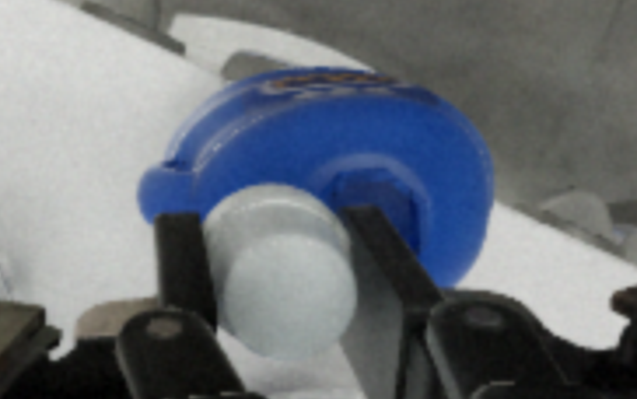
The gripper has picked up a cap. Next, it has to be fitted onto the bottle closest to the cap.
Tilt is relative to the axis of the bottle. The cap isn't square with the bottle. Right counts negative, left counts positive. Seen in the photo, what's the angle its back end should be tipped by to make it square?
5°
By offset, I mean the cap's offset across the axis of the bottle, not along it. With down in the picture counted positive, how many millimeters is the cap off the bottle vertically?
4.0 mm
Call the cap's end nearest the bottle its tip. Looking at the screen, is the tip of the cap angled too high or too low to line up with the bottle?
Too high
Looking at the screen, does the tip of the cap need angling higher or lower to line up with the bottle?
Lower
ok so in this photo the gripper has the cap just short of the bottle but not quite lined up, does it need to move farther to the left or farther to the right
farther to the right
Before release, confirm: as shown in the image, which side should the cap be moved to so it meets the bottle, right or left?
Right
